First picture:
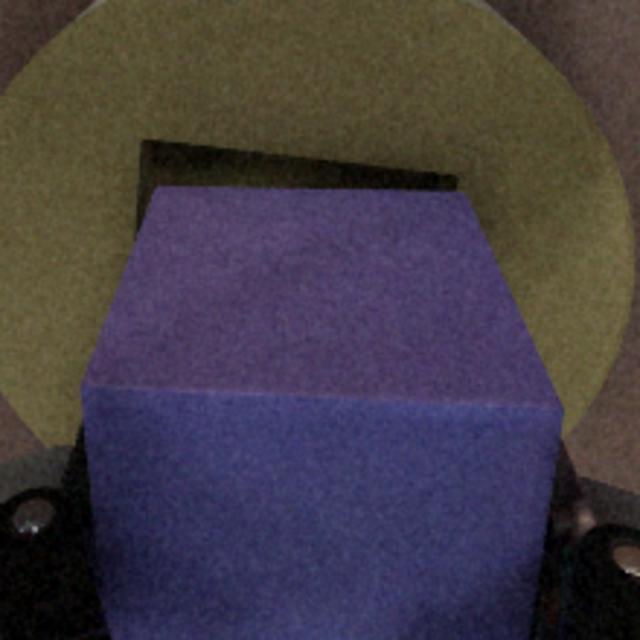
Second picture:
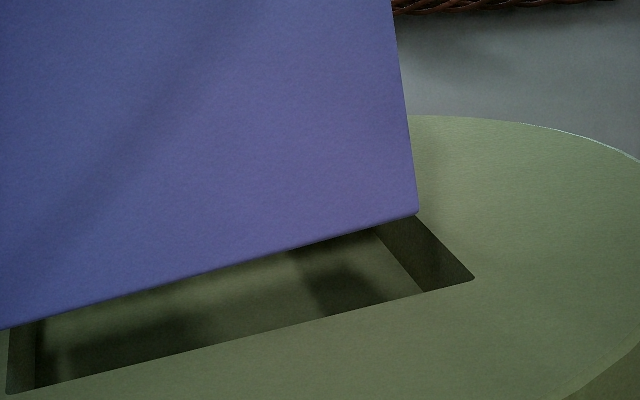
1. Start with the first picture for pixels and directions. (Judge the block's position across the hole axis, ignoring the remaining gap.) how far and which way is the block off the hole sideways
5.6 mm right
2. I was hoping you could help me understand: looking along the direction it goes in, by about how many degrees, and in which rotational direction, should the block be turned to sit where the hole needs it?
7° clockwise
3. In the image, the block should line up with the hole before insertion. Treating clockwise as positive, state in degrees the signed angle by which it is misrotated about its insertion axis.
-7°
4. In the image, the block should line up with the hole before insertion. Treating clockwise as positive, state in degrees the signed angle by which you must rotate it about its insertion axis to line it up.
+7°
